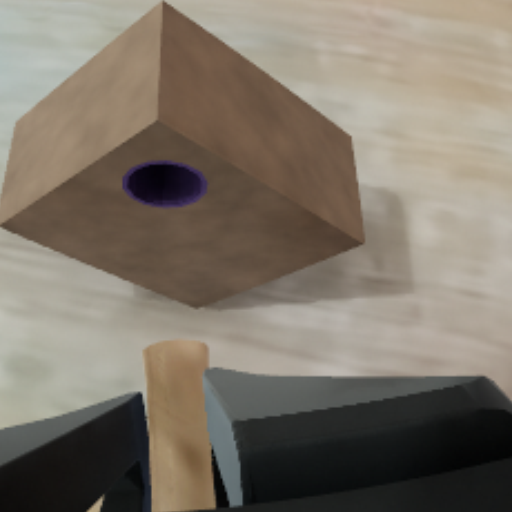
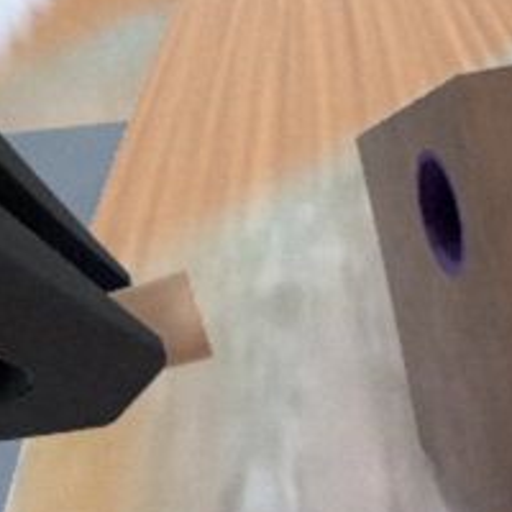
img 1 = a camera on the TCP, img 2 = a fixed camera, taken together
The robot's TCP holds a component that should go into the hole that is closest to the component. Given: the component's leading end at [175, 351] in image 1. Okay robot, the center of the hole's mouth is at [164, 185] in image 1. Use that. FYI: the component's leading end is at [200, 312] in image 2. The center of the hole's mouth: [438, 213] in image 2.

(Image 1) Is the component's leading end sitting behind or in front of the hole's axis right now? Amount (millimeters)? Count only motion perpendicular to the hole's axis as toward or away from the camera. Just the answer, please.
4.2 mm behind
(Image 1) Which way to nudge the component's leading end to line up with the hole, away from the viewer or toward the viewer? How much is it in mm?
4.2 mm toward
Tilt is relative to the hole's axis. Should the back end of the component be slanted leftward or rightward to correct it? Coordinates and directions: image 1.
It should be slanted leftward.
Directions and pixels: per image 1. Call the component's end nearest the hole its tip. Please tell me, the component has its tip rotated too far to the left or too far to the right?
Too far to the left.
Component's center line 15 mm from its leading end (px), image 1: [181, 433]
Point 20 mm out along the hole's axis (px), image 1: [160, 280]
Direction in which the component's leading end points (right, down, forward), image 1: [-0.02, -0.82, 0.56]
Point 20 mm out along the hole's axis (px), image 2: [284, 250]
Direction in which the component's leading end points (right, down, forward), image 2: [0.94, -0.29, 0.17]
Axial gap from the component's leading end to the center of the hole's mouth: 31.8 mm
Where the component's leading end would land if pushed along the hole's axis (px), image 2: [445, 254]
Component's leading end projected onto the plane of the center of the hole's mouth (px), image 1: [181, 197]
